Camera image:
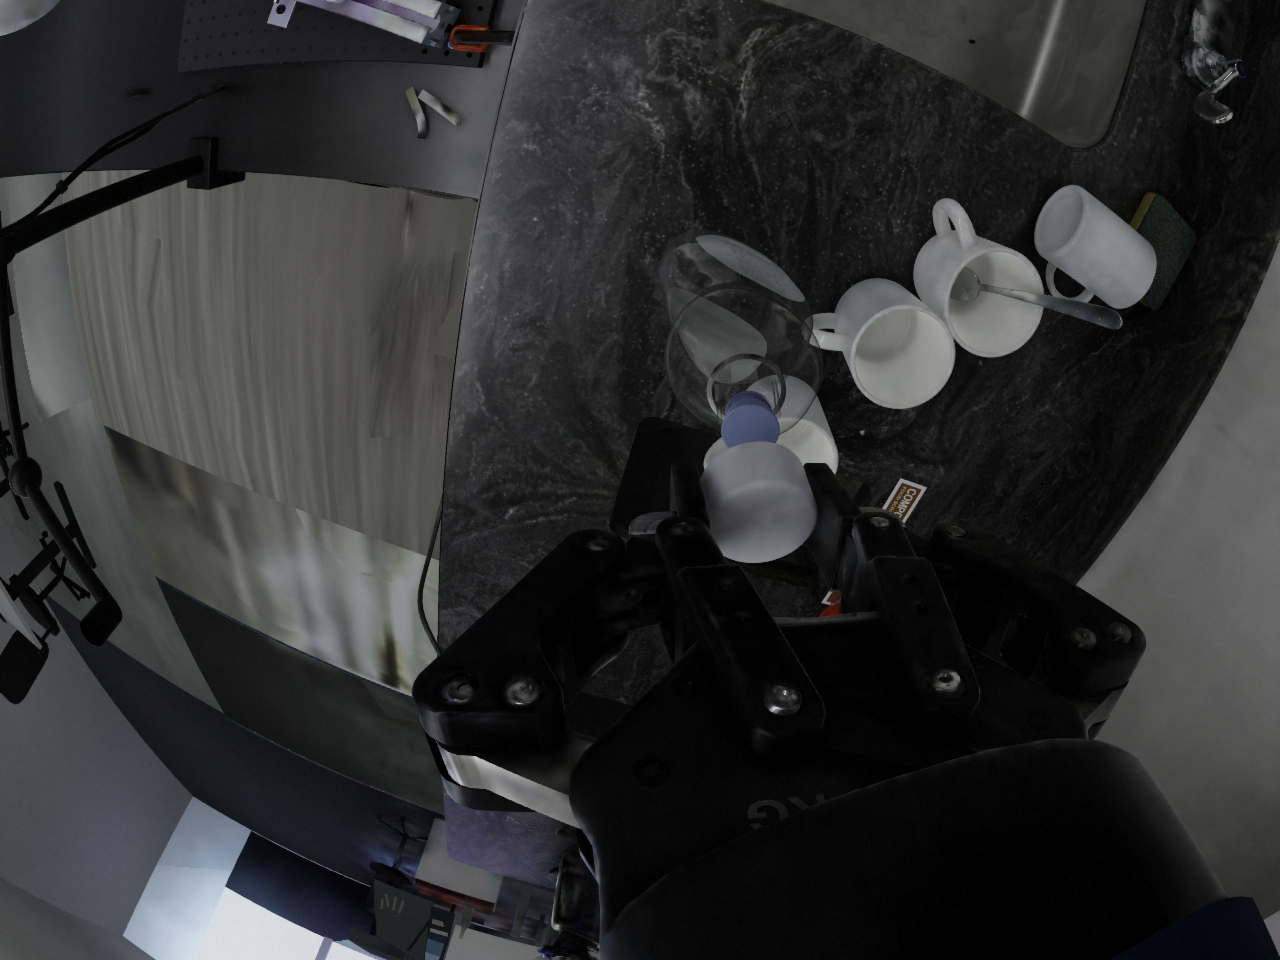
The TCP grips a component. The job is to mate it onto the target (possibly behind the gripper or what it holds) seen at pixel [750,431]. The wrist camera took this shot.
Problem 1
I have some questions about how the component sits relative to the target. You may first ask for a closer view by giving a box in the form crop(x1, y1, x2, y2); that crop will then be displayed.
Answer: crop(660, 330, 910, 580)
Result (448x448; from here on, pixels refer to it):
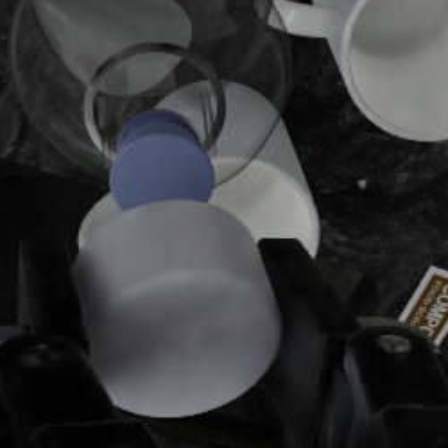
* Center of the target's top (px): (162, 182)
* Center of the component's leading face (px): (165, 277)
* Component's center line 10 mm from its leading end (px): (176, 318)
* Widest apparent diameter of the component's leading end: 193 px
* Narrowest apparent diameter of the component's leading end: 144 px
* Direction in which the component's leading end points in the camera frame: [-0.02, -0.64, 0.77]
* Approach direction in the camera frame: [0.13, -0.55, 0.82]
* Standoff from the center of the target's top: 36 mm
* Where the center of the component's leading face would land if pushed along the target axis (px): (159, 174)
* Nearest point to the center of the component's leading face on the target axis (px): (168, 286)
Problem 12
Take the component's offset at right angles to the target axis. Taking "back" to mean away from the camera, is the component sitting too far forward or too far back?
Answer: too far forward
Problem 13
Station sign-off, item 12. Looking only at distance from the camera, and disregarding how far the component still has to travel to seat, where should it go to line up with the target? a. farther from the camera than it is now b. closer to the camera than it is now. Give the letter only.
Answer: a
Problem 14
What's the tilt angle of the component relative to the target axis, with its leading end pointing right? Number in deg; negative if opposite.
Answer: -7.8
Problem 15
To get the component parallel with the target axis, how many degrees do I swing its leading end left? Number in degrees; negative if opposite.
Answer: -7.8
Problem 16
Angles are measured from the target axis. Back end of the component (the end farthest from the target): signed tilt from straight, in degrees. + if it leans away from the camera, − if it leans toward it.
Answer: 7.1°
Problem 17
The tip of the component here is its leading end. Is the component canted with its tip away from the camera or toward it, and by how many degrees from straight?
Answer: Tip toward the camera, 7.1°
